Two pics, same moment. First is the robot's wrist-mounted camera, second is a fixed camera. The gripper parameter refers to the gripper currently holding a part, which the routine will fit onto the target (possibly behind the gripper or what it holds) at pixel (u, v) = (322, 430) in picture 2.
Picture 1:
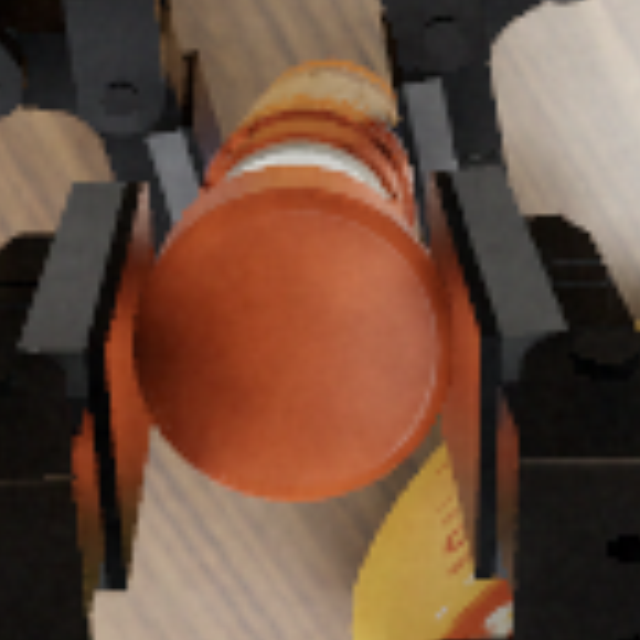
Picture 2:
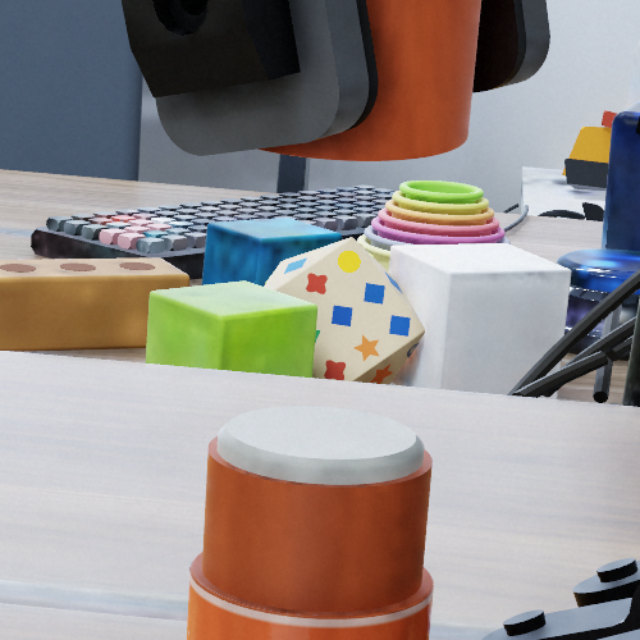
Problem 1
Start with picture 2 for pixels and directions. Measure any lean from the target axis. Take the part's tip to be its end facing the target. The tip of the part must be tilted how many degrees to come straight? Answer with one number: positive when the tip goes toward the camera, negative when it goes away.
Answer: +6°

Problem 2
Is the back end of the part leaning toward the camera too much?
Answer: Yes

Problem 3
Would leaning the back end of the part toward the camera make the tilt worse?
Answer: Yes

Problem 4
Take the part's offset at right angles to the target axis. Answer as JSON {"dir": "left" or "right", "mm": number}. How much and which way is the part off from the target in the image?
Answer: {"dir": "left", "mm": 1}

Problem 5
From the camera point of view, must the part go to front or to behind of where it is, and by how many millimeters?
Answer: To behind, 1 mm
